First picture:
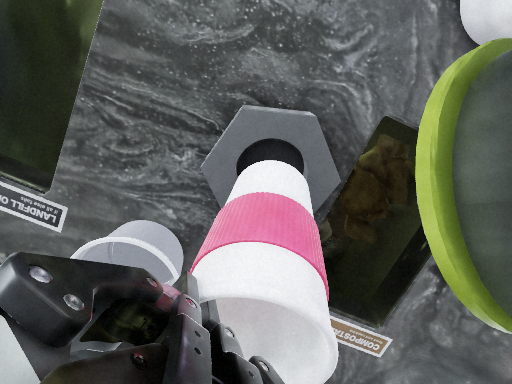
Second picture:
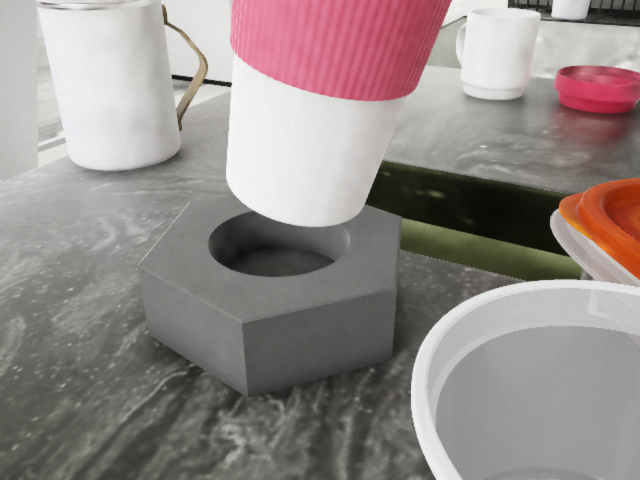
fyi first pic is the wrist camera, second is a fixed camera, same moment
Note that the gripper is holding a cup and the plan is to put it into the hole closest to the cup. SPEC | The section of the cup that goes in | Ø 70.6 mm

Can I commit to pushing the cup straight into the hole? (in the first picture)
No. Swing the cup's back end 8° right and 12° towards the camera, pivoting on its leading end. Shift the cup 2.0 mm right and 9.1 mm towards the camera. Then guide it straight in.

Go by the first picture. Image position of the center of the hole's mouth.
(271, 174)

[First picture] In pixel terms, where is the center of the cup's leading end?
(271, 192)

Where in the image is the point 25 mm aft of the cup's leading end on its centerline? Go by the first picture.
(269, 208)

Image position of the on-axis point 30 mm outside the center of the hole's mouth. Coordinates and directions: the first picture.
(272, 183)

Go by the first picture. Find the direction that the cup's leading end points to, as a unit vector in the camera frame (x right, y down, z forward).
[0.11, -0.52, 0.85]

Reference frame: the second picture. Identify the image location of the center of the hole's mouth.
(279, 238)

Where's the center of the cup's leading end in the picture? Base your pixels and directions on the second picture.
(296, 186)

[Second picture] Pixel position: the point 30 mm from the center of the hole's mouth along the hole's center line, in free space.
(277, 184)

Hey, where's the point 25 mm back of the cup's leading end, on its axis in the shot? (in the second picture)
(306, 140)

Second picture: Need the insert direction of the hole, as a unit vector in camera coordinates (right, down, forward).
[0.00, 0.87, 0.49]

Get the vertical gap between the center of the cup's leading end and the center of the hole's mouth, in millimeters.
29.1

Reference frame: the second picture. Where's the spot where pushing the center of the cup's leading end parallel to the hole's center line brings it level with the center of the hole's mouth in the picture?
(297, 239)

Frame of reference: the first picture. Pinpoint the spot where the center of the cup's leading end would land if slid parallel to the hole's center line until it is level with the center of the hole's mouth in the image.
(270, 183)

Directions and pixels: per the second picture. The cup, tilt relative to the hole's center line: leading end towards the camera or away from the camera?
away
